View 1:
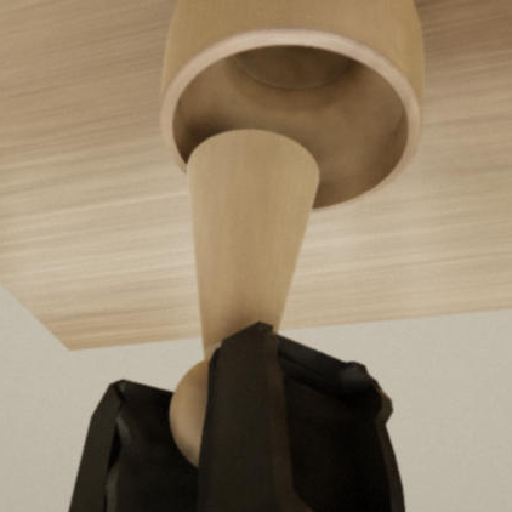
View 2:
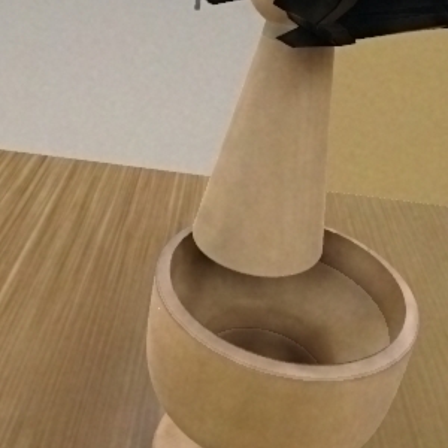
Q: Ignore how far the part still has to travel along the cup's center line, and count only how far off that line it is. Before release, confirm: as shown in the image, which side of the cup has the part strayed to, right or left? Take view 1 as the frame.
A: Left

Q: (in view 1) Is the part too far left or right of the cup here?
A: left

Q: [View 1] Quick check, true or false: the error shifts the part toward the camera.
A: False
